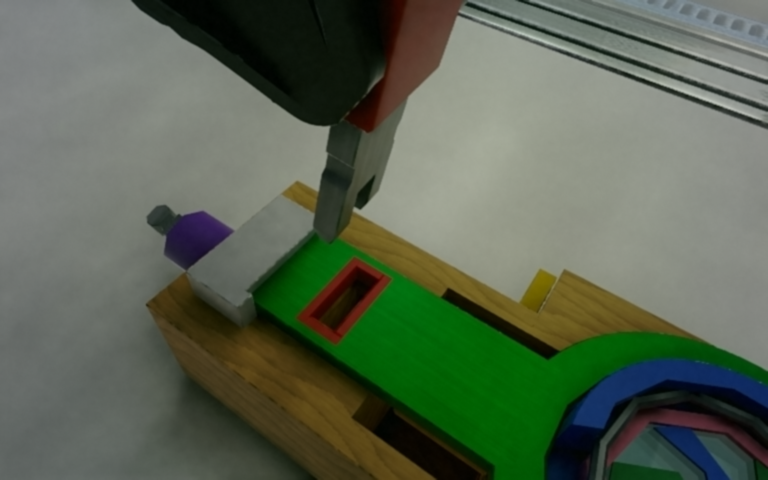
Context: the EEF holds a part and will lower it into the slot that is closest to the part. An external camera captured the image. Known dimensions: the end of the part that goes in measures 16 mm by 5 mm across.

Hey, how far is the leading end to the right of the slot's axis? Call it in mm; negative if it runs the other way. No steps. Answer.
-1
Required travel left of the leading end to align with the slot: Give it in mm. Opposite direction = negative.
-1
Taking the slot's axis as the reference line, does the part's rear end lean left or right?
Right
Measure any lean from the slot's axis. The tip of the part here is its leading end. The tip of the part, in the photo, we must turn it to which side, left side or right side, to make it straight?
right
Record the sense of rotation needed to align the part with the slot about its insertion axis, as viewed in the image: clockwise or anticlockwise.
clockwise
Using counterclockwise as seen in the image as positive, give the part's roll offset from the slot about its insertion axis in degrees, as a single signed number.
5
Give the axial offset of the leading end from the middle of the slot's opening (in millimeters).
29 mm
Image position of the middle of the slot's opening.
(346, 297)
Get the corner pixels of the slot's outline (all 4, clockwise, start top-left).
(356, 267), (377, 280), (334, 330), (312, 316)
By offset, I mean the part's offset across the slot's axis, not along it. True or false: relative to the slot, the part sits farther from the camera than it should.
False
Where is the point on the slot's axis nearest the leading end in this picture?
(346, 214)
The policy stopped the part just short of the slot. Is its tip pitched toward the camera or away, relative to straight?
Its tip is pitched away from the camera.
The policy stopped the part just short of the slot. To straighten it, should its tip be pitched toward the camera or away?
Its tip should be pitched toward the camera.
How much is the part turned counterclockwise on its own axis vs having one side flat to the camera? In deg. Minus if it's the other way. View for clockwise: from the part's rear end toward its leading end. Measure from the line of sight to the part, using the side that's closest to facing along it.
-22
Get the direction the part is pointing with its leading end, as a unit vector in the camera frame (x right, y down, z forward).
[-0.22, 0.59, 0.78]
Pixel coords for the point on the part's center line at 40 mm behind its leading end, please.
(392, 29)
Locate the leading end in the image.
(343, 220)
